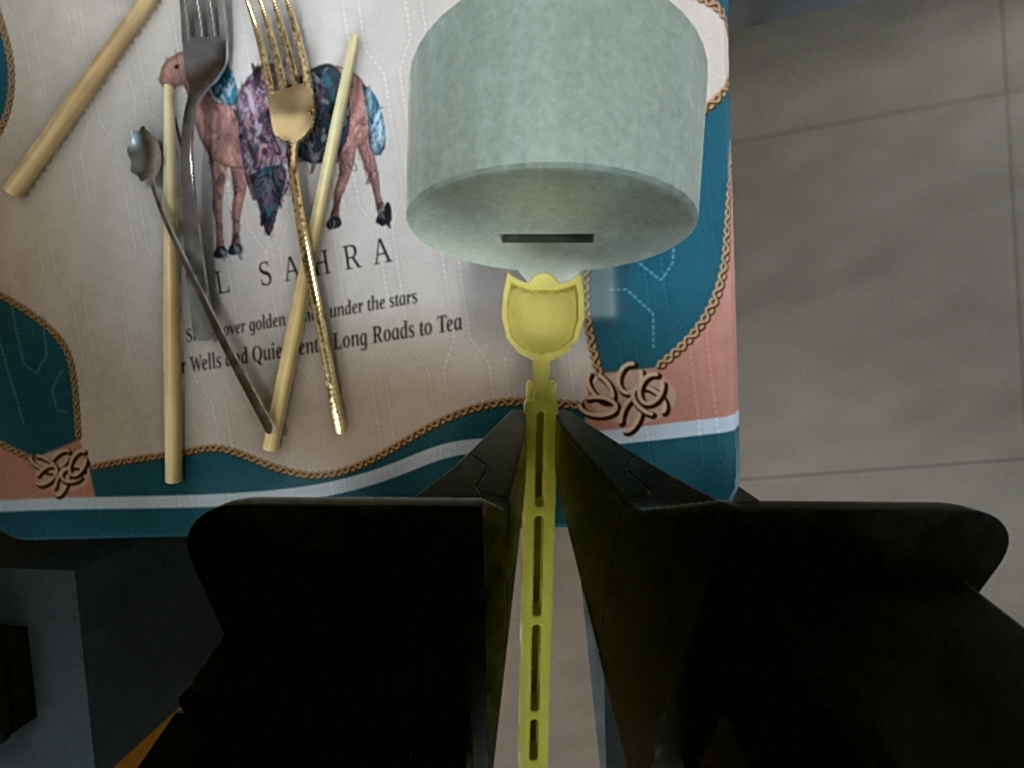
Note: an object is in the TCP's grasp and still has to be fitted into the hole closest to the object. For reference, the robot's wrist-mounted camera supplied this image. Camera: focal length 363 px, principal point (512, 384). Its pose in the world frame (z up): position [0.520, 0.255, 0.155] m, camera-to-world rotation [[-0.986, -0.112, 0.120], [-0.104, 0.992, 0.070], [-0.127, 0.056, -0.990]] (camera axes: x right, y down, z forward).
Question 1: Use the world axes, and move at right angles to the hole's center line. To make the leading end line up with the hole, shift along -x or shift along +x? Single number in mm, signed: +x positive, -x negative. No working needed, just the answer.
-1
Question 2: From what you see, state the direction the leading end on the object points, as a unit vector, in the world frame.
[0.08, -0.99, 0.07]
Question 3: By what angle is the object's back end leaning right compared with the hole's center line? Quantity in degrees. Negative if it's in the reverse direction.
1
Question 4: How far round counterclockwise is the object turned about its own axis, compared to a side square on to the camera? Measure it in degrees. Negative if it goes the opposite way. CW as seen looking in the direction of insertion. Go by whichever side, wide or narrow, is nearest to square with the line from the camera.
-6
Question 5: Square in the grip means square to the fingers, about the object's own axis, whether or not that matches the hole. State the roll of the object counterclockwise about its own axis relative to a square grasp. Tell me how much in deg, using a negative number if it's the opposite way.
-1
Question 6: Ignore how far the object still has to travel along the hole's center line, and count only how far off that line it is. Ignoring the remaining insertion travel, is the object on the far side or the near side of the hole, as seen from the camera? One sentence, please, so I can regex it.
It is on the far side.
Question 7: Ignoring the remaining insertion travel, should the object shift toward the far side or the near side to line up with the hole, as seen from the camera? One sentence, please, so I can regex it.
It should shift toward the near side.
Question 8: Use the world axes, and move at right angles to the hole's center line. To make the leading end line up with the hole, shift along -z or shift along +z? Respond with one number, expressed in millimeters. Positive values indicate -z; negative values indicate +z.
-1
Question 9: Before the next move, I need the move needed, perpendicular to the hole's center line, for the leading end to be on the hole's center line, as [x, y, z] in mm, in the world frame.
[-0.6, 0.0, 1.5]
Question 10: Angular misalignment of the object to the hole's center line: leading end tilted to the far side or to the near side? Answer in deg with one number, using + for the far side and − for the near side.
-4
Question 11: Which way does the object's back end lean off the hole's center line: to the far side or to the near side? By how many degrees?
Far side, 4°
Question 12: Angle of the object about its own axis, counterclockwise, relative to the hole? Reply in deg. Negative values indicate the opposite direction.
-8
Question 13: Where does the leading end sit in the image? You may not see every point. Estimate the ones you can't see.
(543, 273)
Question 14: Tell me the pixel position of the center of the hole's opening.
(546, 238)
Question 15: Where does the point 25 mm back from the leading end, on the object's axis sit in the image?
(541, 364)
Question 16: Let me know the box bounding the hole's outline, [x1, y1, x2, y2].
[498, 233, 595, 242]
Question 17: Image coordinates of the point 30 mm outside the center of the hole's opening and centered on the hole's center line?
(541, 349)
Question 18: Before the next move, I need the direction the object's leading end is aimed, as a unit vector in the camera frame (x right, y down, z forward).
[0.01, -0.99, -0.13]
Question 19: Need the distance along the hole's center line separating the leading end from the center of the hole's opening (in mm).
9 mm
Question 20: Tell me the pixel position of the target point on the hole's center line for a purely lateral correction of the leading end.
(545, 272)
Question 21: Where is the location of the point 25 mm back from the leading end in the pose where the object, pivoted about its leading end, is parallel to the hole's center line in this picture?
(539, 364)
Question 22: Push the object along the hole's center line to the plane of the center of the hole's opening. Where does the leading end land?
(544, 240)
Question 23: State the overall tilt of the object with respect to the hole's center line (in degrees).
4°
